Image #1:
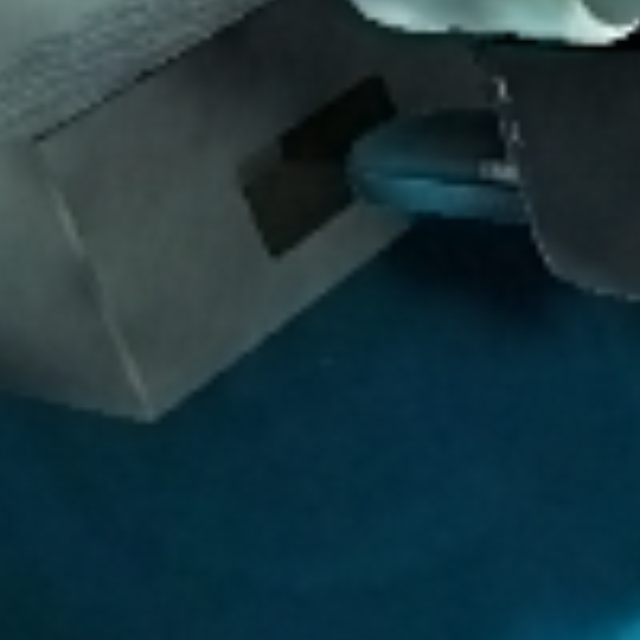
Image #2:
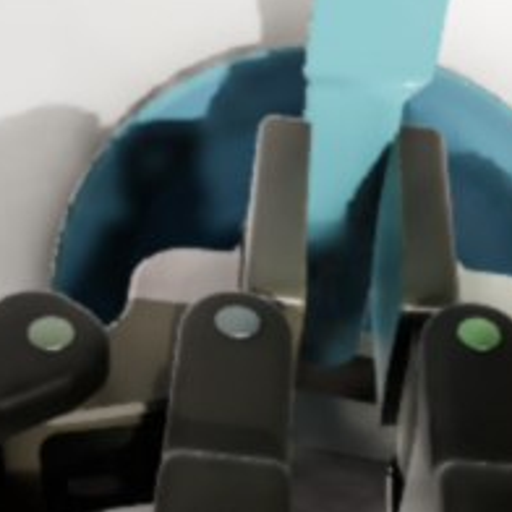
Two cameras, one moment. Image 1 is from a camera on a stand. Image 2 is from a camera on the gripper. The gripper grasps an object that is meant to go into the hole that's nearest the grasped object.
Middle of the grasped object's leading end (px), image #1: (367, 150)
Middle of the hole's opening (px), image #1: (327, 163)
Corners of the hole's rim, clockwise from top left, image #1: (232, 167), (380, 68), (413, 159), (271, 263)
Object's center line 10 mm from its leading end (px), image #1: (458, 159)
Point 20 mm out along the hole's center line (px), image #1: (504, 162)
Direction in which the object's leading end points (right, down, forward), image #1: [-0.74, 0.04, 0.67]
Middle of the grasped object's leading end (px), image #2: (315, 359)
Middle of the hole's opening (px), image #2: (327, 372)
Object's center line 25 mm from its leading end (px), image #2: (332, 247)
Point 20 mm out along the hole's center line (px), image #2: (341, 296)
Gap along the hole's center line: 3 mm
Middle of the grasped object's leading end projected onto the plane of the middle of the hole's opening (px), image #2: (313, 370)
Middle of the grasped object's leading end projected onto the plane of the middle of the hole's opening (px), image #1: (343, 150)
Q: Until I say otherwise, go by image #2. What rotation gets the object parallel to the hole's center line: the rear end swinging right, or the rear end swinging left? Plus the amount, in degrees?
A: Right, 1°
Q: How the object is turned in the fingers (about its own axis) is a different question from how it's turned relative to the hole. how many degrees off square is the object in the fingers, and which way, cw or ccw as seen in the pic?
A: 7° cw
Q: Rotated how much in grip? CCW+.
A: -7°
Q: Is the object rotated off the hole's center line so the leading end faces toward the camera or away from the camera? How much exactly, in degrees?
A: Toward, 6°
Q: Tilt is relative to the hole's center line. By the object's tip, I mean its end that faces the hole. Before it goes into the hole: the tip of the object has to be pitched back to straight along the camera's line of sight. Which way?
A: Away from the lens
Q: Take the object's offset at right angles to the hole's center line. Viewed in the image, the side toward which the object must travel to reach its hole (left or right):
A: Right
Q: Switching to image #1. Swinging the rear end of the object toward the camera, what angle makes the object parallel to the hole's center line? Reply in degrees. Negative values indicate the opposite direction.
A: 3
